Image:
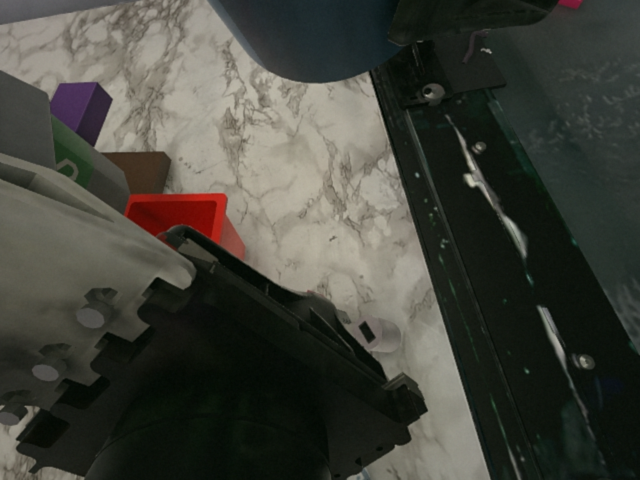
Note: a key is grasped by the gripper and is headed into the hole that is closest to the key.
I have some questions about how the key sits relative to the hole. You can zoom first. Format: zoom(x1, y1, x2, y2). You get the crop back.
zoom(320, 280, 420, 380)
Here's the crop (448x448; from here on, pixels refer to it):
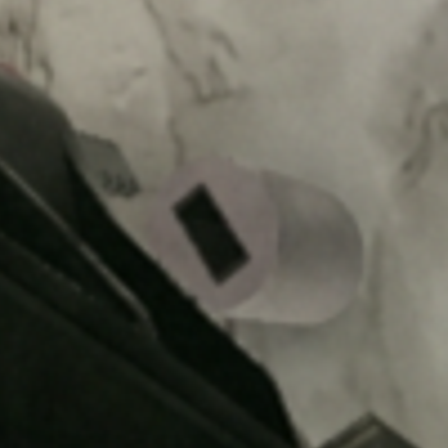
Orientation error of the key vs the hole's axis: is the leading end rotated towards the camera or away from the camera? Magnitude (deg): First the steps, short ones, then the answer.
Leading end at (131, 173)
10 mm back along its center line: (99, 164)
If it were straight, that would be at (98, 164)
The difference has a component of 0.8 px towards the camera
At about 5.15 px/mm, that's 0.8 / 5.15 = 0.2 mm
Its rear end leans asin(0.2 / 10) = 1° that way, so its leading end points away from the camera
So: 1° away
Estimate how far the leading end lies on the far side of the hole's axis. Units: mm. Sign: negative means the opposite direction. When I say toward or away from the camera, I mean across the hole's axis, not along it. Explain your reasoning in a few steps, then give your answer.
Leading end at (131, 173), hole at (209, 232)
Gap along the axis ≈ 27.2 mm
Pushed straight in, it lands at (209, 193)
Its miss has a component of 6.7 px away from the camera
Scale that way ≈ 4.91 px/mm
Offset = 6.7 / 4.91 = 1.4 mm
So: 1.4
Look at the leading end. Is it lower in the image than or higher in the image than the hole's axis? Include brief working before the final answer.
Leading end at (131, 173), hole at (209, 232)
Gap along the axis ≈ 27.2 mm
Pushed straight in, it lands at (209, 193)
Its miss has a component of 38.6 px up in the image
Scale that way ≈ 5.68 px/mm
Offset = 38.6 / 5.68 = 6.8 mm
So: higher
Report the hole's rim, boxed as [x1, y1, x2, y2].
[176, 188, 245, 279]
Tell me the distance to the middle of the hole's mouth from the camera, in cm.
24.0 cm
